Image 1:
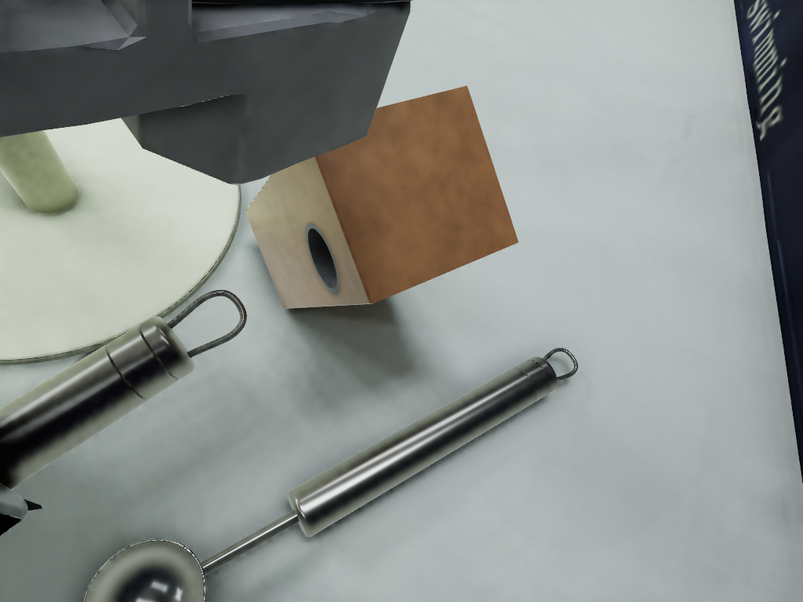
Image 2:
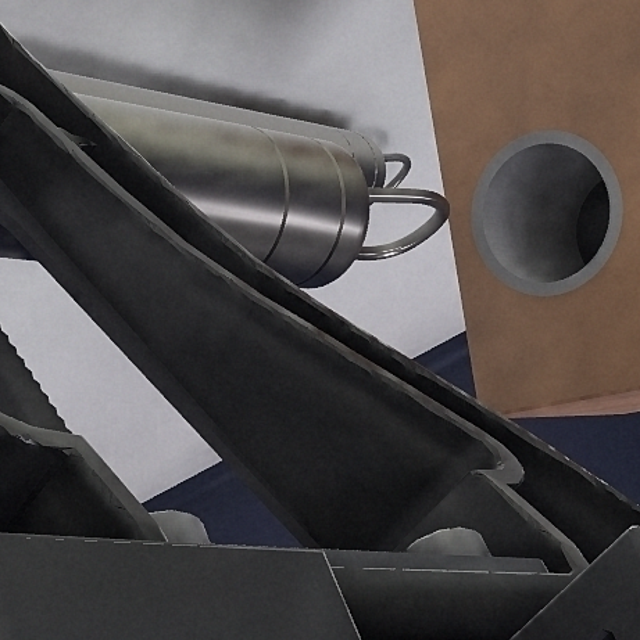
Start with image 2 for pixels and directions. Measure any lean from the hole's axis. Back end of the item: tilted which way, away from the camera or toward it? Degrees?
Away from the camera, 12.6°

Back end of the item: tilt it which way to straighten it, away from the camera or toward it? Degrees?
Toward the camera, 12.6°

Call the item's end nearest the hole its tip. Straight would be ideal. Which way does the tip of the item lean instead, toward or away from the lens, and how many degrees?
Toward the lens, 12.6°

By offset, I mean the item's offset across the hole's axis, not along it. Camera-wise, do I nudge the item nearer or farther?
nearer

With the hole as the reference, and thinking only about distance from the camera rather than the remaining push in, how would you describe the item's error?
Further from the camera than the target

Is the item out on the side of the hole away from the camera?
Yes

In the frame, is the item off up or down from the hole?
down
